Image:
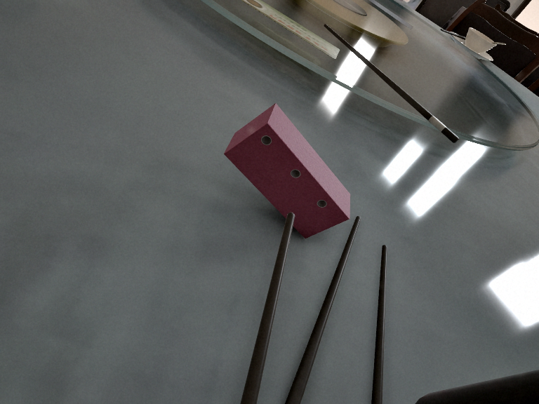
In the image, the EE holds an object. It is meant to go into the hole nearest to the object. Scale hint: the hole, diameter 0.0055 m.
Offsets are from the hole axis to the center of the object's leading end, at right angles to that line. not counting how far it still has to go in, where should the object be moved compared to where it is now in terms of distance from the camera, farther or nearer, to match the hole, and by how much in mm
nearer, 3.4 mm
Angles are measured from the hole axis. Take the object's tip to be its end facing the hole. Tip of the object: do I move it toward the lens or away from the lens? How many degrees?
Away from the lens, 3.6°
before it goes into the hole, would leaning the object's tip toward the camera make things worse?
yes
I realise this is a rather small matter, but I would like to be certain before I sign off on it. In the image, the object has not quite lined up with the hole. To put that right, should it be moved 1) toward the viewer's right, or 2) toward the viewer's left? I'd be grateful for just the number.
2
